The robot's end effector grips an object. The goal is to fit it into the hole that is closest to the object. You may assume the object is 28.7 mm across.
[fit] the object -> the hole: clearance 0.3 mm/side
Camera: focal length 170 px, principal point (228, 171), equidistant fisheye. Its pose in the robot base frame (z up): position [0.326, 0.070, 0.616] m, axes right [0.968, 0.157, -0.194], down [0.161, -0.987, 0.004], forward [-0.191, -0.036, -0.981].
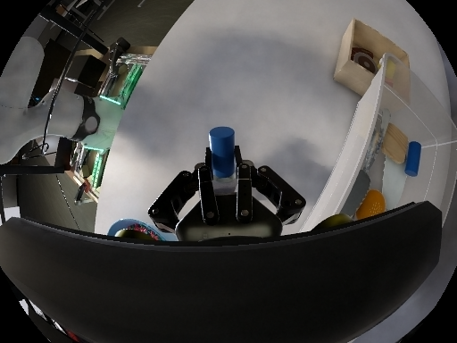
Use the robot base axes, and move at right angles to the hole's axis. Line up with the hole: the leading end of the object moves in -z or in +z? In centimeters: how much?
Hard to tell from this view: probably between 0.00 cm and 1.20 cm +z. I'd look again from closer, or from another side.
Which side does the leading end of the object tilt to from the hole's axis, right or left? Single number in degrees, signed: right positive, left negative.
-0.5
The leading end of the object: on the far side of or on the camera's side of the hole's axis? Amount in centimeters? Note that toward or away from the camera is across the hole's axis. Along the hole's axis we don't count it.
Hard to tell from this view: somewhere between 0.00 cm and 1.20 cm to the far side. A closer look or another angle would help.
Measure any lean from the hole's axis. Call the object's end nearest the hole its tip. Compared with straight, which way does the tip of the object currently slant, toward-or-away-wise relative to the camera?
Away from the camera
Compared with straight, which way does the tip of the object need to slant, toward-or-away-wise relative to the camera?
Toward the camera
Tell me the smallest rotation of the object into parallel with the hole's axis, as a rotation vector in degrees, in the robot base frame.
[-12, -3, 3]
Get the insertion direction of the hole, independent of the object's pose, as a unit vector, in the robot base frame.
[0.10, -0.88, -0.47]
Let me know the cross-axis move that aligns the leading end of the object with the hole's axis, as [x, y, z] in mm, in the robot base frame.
[1.3, -1.9, 3.8]
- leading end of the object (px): (223, 171)
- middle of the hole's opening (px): (224, 176)
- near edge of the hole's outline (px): (224, 182)
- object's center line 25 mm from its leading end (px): (222, 155)
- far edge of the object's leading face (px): (223, 164)
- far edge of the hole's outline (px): (223, 171)
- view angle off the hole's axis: 60.3 degrees
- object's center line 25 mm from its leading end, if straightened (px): (222, 153)
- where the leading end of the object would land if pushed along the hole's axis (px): (224, 174)
